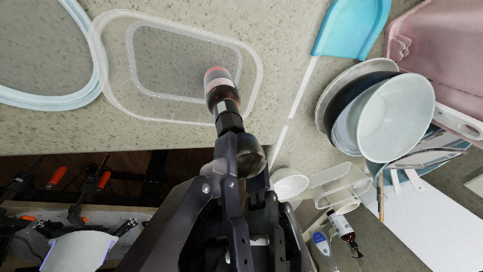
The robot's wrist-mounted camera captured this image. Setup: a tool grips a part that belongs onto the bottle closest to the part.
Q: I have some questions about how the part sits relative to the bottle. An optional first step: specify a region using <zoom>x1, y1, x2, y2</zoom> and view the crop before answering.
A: <zoom>190, 100, 290, 200</zoom>
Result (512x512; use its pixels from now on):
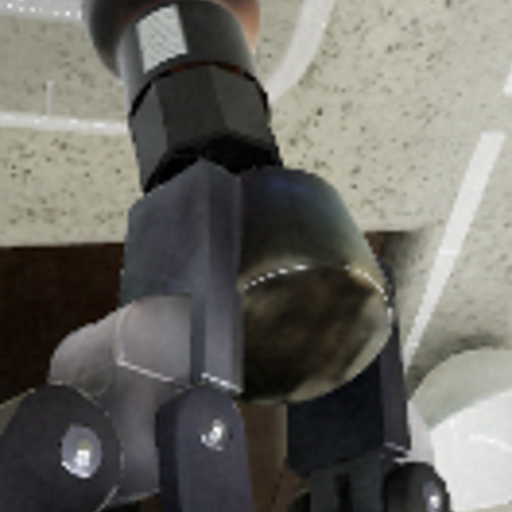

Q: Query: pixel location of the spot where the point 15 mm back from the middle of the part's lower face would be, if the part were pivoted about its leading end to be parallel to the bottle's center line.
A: x=277, y=302

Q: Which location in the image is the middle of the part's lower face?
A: x=259, y=240

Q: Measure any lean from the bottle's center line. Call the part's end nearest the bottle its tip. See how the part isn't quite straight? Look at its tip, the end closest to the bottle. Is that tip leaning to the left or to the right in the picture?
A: Left

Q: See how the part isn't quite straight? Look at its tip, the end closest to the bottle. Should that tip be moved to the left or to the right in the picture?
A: Right

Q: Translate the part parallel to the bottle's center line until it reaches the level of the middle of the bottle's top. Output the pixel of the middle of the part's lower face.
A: x=246, y=197

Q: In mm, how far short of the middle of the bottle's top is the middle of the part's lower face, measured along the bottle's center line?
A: 11.9 mm

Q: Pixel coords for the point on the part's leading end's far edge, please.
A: x=275, y=300

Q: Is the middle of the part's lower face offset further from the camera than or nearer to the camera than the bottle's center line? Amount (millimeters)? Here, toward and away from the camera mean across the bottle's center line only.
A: Further, 4.1 mm

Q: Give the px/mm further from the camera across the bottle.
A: 3.9

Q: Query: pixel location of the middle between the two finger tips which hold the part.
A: x=266, y=231

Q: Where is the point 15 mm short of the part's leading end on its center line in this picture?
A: x=282, y=298

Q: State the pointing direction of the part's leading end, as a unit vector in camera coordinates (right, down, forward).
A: [-0.26, -0.59, 0.76]

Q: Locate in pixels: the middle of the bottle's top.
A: x=218, y=188
